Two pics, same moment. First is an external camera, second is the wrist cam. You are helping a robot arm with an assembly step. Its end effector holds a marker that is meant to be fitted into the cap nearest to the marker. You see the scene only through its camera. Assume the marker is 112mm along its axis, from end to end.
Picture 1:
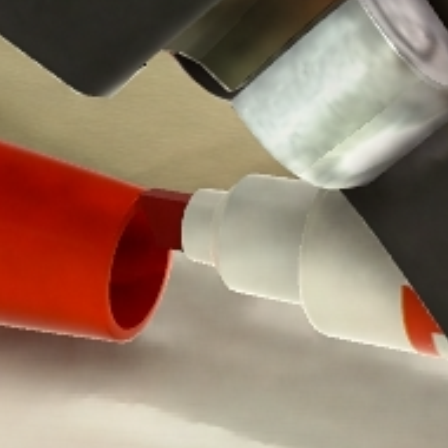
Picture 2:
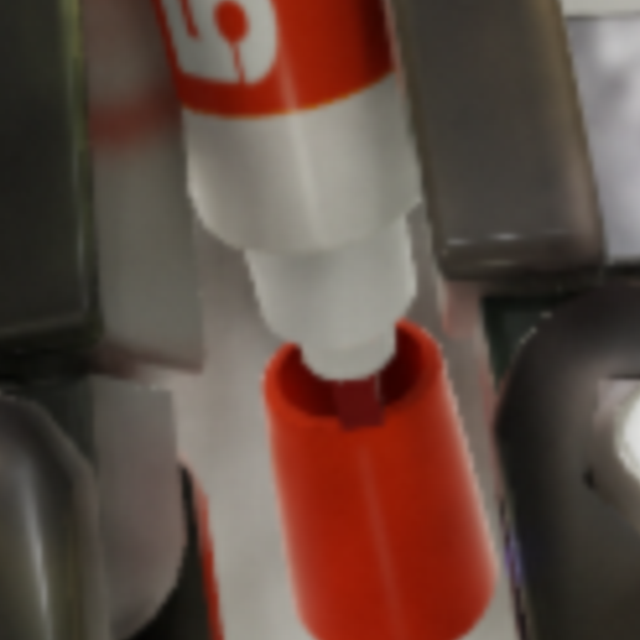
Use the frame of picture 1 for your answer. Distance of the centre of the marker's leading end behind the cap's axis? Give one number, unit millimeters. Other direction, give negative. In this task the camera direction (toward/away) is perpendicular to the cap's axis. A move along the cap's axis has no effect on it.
-3
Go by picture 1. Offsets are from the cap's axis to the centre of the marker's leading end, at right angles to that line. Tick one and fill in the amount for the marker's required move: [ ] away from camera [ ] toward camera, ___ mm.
Away from camera, 3 mm
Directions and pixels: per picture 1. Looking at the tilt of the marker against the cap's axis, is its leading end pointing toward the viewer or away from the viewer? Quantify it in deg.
Away, 1 deg
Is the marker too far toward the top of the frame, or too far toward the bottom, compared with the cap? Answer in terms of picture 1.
Too far toward the top
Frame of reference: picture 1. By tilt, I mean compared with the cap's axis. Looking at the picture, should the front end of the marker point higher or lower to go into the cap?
higher
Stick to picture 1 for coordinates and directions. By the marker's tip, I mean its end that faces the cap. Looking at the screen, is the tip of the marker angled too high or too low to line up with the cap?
Too low
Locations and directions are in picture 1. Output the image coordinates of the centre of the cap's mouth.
[139, 267]
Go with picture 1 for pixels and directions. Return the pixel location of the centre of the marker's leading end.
[144, 206]
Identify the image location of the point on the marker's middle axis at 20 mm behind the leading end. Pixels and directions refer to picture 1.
[335, 237]
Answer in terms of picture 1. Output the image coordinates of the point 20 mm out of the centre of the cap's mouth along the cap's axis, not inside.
[327, 312]
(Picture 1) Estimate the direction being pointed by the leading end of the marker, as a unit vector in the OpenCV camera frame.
[-0.89, -0.17, 0.43]
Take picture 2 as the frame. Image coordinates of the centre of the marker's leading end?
[362, 414]
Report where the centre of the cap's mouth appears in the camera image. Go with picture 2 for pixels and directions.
[350, 367]
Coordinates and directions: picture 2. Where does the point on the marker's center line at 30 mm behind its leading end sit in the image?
[288, 68]
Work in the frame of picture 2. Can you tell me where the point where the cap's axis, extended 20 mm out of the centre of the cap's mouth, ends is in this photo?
[305, 151]
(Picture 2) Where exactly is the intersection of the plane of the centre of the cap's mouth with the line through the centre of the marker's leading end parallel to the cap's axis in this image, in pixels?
[362, 418]
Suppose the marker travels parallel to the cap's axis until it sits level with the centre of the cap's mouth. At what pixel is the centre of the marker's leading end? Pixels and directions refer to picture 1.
[141, 205]
